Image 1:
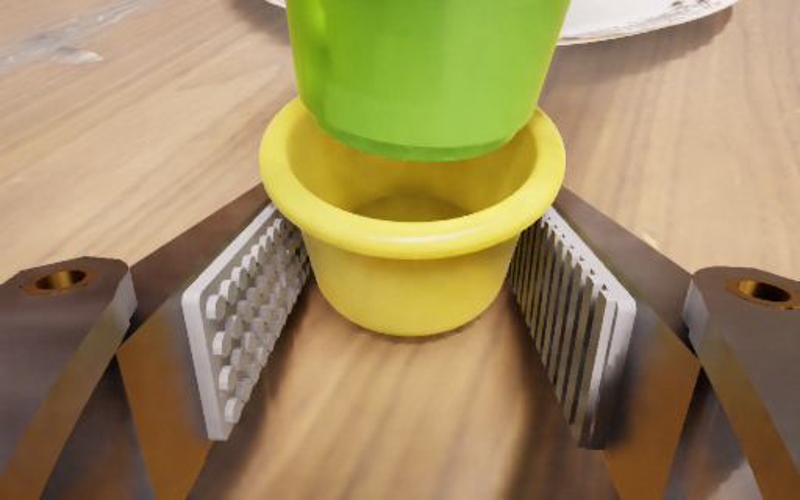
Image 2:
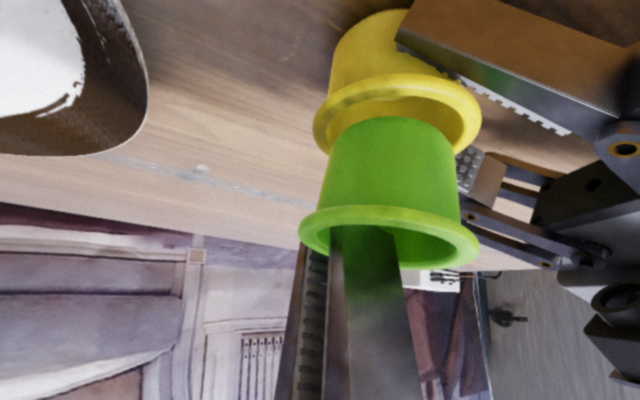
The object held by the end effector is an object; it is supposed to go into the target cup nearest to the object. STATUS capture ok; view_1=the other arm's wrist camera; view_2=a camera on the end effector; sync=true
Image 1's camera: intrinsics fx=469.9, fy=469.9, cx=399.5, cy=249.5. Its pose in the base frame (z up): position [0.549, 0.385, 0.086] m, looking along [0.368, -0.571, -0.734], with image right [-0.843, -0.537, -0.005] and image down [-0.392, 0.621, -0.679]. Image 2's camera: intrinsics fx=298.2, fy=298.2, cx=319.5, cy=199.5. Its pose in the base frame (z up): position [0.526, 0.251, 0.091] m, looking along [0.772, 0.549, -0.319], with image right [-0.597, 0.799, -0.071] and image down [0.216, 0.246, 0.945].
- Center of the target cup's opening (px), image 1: [411, 133]
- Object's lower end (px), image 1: [414, 107]
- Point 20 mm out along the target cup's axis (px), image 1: [413, 18]
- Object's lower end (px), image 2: [390, 151]
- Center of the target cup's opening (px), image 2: [391, 139]
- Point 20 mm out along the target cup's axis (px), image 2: [391, 194]
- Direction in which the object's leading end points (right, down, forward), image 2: [0.16, -0.91, 0.39]
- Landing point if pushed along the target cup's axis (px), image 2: [390, 138]
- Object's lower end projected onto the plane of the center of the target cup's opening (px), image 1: [414, 131]

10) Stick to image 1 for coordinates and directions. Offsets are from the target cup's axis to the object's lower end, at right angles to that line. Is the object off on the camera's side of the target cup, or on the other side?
the other side

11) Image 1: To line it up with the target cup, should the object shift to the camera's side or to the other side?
the camera's side

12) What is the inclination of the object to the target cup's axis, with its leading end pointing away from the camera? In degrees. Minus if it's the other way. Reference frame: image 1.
-6

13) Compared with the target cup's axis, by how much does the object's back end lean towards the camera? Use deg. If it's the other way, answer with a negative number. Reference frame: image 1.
-6

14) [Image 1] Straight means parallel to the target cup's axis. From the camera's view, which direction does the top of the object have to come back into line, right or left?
Left

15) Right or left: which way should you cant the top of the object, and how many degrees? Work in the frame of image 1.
Left, 4 degrees
